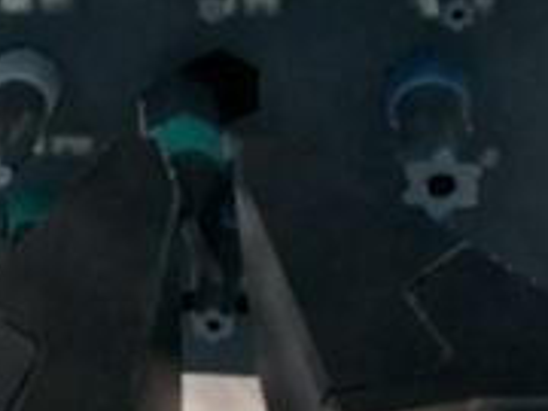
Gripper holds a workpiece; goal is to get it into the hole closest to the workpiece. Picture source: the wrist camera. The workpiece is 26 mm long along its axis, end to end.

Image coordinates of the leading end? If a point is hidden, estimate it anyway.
(175, 105)
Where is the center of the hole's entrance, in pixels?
(219, 88)
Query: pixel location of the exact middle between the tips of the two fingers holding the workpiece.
(190, 215)
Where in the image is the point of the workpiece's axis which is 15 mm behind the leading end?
(190, 183)
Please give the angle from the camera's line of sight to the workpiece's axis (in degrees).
25.0
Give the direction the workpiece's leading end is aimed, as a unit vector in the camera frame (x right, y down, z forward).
[-0.01, -0.43, 0.90]
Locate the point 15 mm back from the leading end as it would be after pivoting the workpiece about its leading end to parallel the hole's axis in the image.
(161, 199)
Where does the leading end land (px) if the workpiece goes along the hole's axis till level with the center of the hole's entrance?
(176, 98)
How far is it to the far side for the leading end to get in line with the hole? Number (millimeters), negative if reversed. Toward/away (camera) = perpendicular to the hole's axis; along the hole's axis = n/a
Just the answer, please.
-2
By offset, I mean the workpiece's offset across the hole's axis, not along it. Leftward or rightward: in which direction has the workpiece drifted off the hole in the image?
Leftward
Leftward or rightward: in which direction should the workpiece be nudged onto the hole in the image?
Rightward
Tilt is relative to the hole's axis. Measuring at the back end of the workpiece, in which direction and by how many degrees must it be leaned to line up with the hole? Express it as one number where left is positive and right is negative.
+8.3°
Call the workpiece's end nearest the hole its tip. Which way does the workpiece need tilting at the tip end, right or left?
Right
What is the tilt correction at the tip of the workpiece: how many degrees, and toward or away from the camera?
6.6° toward the camera
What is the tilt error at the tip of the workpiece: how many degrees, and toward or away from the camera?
6.6° away from the camera
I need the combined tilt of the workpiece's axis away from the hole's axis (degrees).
10.6
